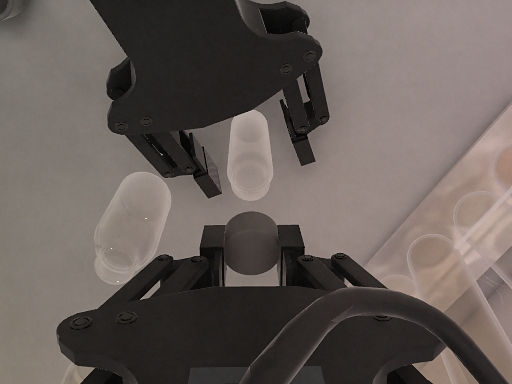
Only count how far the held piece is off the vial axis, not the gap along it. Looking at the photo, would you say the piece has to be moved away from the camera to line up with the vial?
No

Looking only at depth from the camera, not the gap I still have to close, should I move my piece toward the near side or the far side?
Toward the near side.

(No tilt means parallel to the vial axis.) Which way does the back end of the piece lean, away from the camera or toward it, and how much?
Away from the camera, 5 degrees.

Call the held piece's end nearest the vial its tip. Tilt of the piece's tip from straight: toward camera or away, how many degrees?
Toward, 5°
